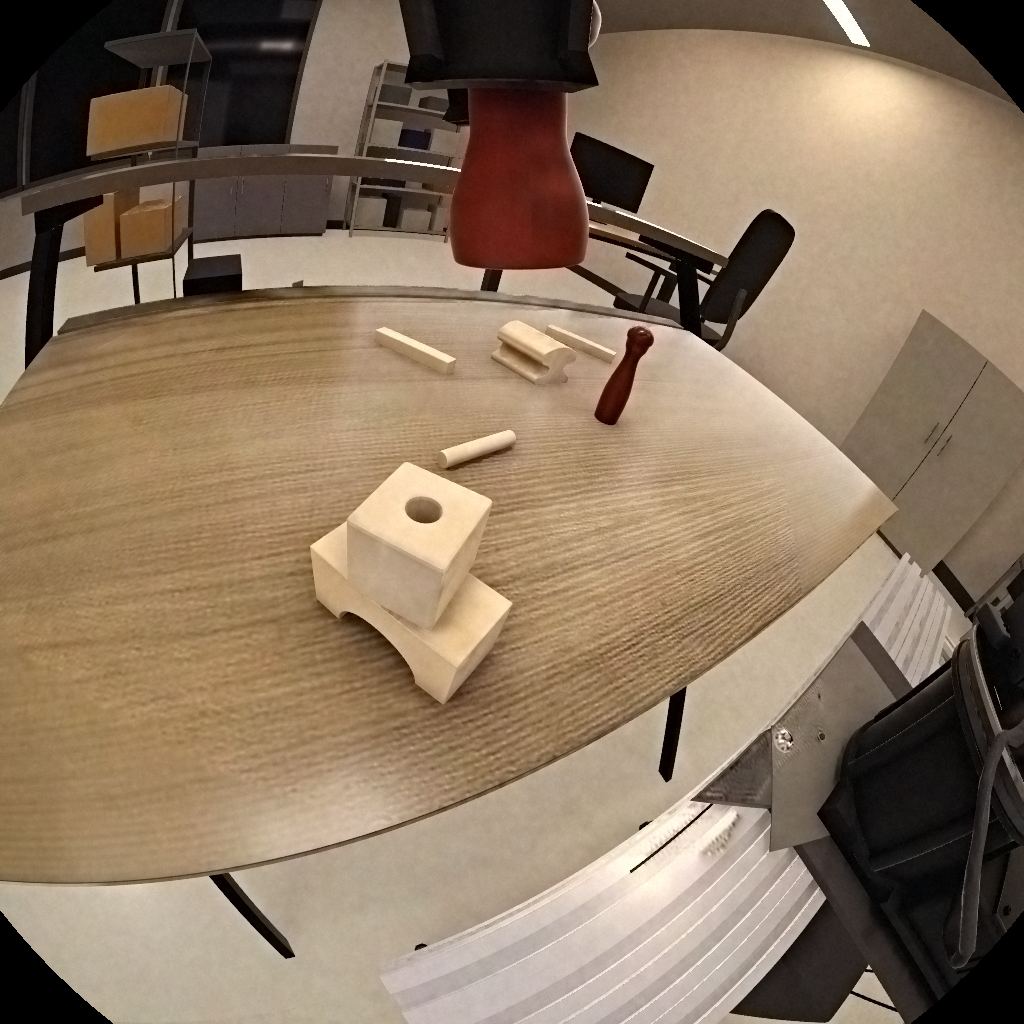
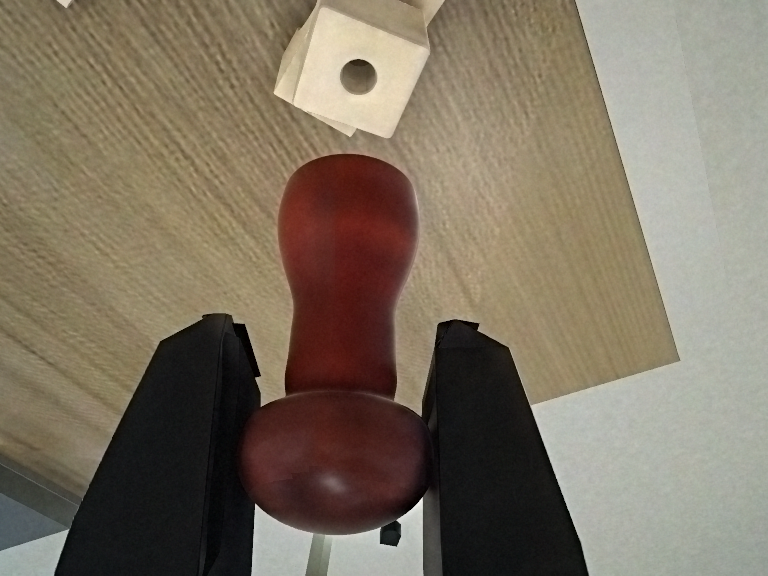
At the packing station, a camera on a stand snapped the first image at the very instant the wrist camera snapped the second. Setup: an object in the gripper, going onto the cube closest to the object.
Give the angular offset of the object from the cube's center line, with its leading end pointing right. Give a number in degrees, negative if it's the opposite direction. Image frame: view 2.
1
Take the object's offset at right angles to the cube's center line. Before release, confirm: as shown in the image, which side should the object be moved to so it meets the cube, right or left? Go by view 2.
Right
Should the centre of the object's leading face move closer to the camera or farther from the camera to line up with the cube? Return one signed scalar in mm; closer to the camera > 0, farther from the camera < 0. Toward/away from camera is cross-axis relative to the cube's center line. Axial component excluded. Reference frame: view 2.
-7.9
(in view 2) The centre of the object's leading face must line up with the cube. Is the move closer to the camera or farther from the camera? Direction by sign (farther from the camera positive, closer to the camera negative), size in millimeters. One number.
7.9
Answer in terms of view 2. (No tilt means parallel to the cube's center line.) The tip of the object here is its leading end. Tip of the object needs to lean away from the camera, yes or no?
Yes
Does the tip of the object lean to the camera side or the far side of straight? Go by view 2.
It leans to the camera side, by 16°.
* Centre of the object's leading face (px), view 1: [519, 259]
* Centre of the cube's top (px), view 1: [423, 508]
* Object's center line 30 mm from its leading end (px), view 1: [517, 103]
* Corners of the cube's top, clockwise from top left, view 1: [343, 518], [406, 457], [495, 498], [445, 571]
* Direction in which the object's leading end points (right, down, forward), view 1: [0.01, 0.75, 0.66]
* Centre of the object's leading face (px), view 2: [350, 197]
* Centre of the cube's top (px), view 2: [358, 79]
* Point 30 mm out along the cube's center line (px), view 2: [356, 136]
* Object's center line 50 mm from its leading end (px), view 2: [335, 478]
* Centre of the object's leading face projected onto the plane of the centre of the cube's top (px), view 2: [356, 49]
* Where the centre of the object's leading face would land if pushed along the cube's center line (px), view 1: [453, 512]
